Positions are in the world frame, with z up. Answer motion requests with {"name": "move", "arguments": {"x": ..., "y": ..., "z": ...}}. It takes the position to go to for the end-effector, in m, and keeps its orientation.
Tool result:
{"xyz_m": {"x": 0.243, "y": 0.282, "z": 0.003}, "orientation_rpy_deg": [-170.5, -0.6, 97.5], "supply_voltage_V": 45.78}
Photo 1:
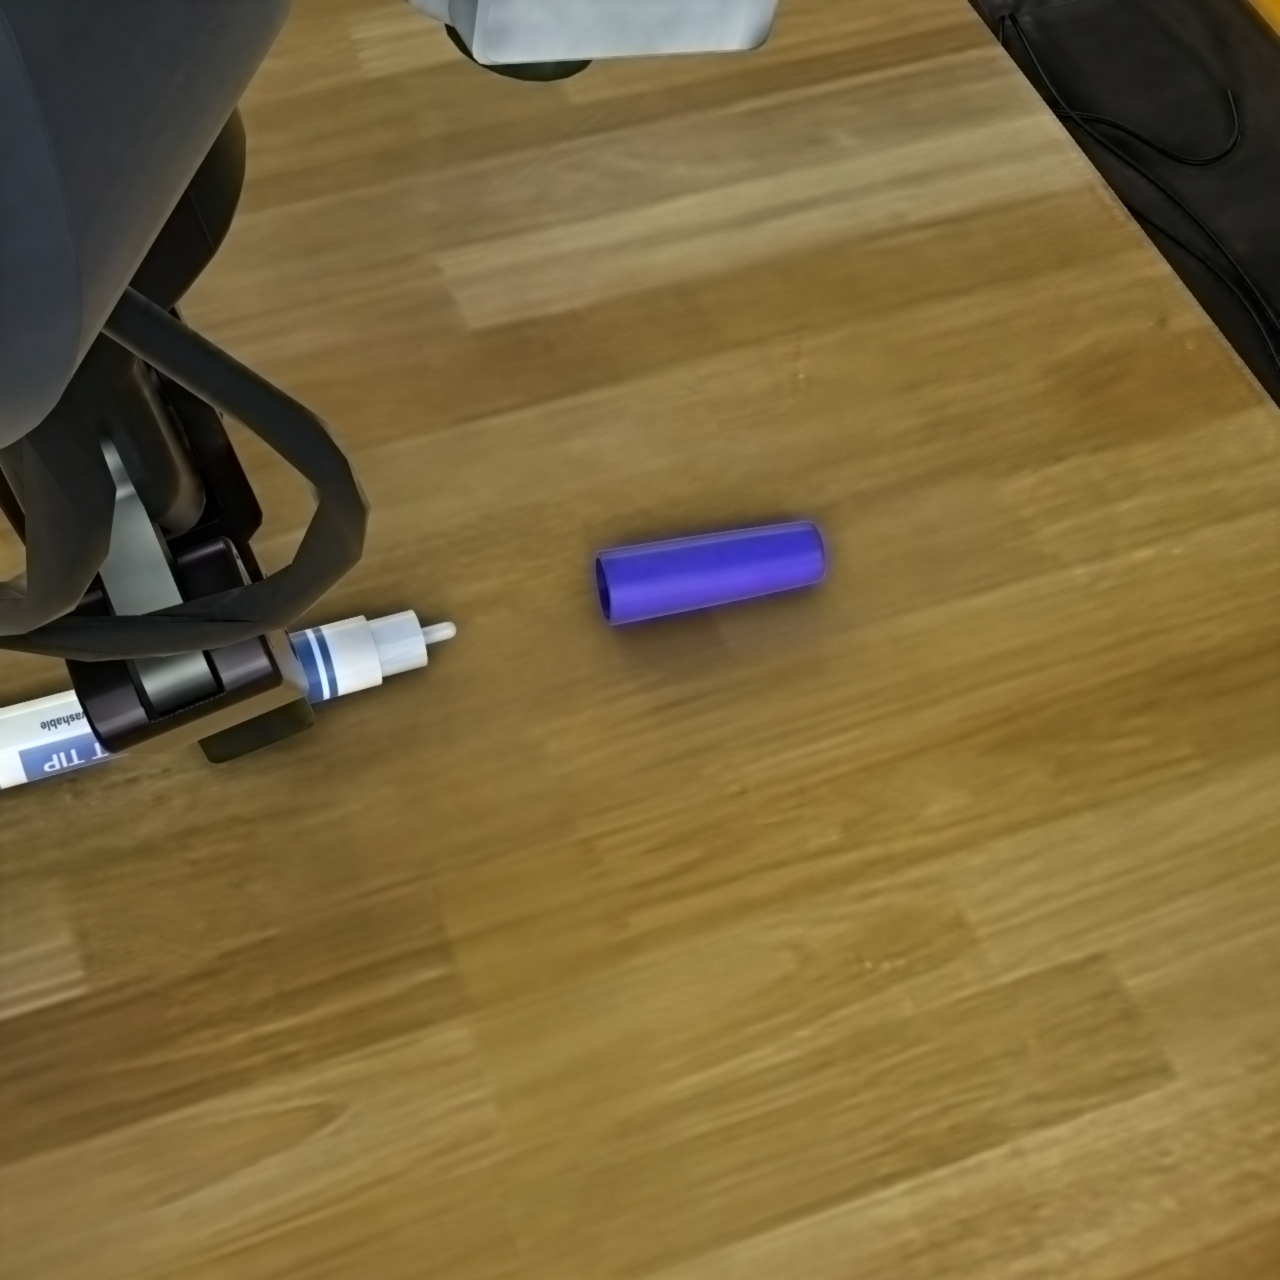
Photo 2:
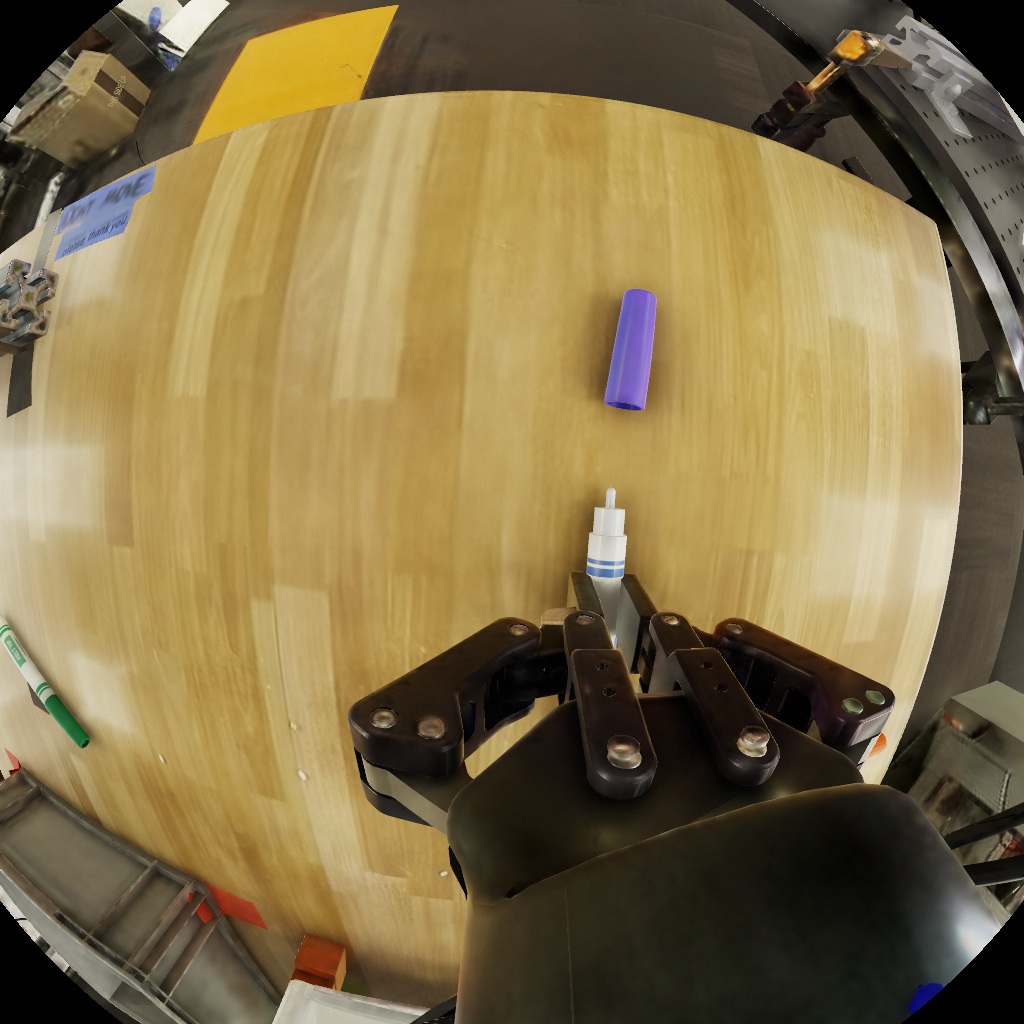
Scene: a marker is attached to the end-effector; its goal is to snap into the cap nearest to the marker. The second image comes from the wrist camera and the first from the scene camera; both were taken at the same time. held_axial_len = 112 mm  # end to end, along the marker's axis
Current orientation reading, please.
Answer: [-170.5, -0.6, 97.5]
